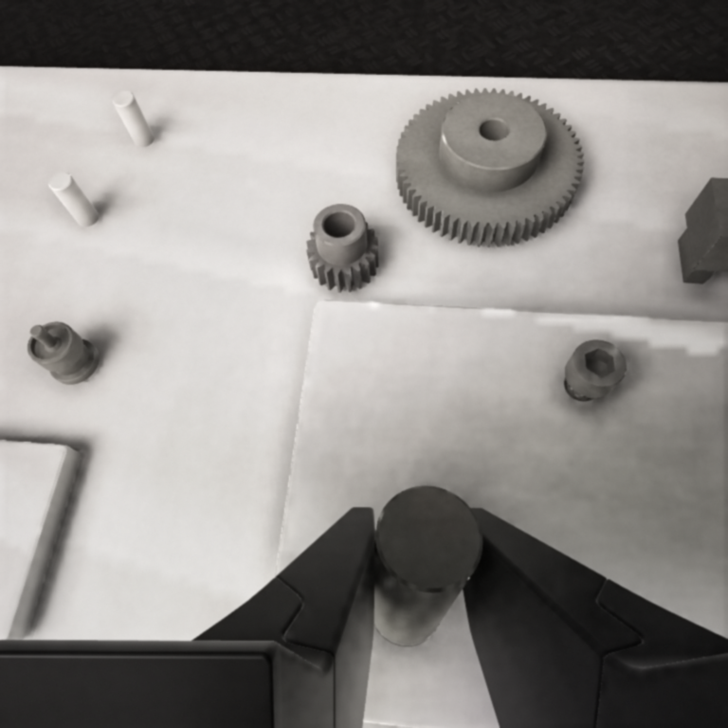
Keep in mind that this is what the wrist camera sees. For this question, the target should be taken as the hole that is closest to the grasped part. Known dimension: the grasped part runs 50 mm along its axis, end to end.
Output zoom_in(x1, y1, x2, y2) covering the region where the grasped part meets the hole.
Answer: zoom_in(280, 530, 470, 720)
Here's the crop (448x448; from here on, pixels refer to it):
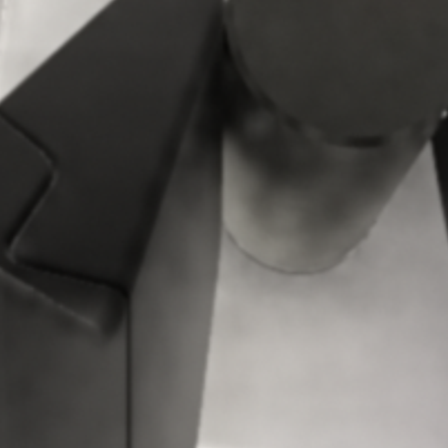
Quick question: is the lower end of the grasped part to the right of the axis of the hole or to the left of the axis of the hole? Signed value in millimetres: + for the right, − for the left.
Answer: -0.2
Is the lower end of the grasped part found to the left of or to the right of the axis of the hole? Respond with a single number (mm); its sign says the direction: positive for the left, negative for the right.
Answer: 0.2
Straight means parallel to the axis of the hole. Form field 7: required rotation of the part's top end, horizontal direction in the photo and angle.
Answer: Left, 3°
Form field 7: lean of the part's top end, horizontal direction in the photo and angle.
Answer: Right, 3°
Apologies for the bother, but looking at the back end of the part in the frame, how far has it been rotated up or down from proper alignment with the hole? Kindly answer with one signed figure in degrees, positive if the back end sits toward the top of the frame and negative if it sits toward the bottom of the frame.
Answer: +10°
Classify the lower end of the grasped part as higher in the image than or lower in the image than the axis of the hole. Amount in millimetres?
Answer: 0.1 mm lower
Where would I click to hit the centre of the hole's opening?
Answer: (297, 177)
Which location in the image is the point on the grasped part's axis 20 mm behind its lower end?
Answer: (313, 125)
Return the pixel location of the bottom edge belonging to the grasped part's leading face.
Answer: (300, 270)
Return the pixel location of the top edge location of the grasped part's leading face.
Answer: (292, 88)
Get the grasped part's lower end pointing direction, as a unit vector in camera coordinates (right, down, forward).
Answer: [-0.01, 0.56, 0.83]
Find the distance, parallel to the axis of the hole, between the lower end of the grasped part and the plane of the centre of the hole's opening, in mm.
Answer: Hard to tell when looking along the axis: about 2 to 18 mm. A side view would help.
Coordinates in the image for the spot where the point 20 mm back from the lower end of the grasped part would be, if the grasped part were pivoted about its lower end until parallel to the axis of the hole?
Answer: (301, 169)
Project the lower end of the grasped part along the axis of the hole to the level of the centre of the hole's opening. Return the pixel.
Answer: (295, 177)
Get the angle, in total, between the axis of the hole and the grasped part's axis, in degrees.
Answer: 10
